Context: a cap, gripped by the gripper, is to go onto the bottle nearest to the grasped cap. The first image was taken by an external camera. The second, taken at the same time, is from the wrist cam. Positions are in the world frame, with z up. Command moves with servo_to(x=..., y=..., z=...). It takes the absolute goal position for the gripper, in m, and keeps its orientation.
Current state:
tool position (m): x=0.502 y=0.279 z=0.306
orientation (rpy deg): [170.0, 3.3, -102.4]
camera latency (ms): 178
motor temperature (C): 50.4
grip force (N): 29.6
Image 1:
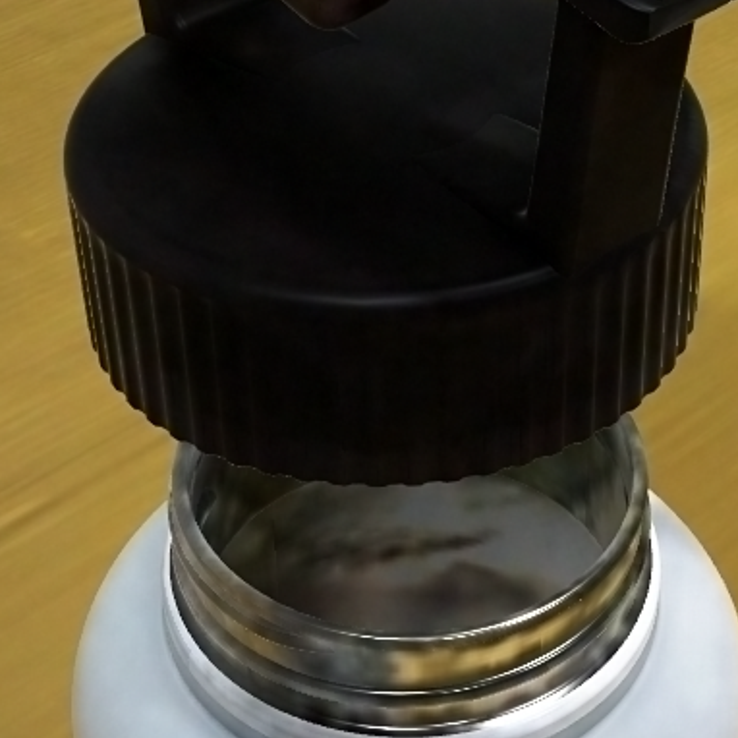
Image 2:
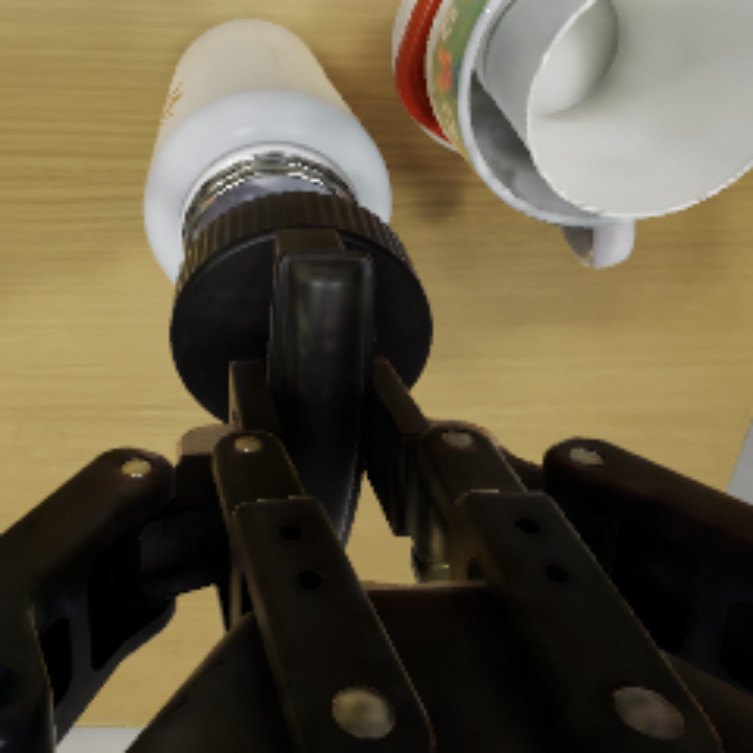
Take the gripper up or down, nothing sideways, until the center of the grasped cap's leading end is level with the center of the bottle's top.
servo_to(x=0.502, y=0.279, z=0.277)

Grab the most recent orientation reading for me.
[170.0, 3.3, -102.4]
